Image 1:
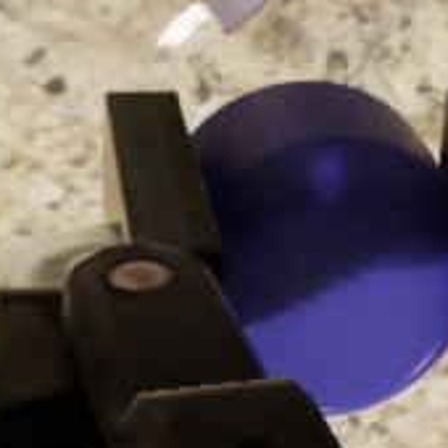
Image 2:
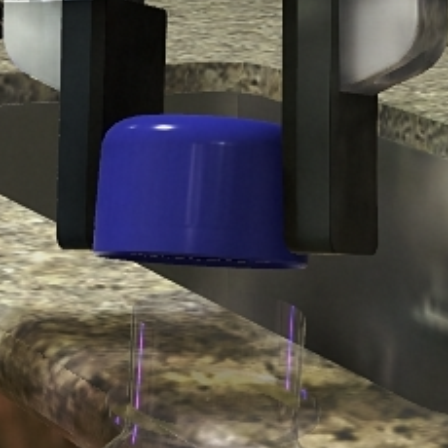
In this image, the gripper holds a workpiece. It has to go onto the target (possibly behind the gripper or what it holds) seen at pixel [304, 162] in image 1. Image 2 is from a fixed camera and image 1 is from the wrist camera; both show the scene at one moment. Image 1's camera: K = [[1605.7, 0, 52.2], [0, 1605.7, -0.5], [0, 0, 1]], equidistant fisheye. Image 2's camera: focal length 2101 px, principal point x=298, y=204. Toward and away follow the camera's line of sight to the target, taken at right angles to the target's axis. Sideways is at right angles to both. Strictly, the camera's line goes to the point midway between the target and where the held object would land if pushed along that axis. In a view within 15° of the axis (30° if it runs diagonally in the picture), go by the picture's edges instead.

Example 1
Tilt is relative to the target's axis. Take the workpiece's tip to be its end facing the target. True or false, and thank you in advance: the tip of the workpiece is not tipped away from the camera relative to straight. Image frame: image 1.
False
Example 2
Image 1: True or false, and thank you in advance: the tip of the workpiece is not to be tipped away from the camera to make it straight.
True
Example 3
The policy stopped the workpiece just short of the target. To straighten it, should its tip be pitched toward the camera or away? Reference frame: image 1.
Its tip should be pitched toward the camera.
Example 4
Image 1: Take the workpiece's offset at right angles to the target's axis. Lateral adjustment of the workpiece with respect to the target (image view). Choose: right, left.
Right
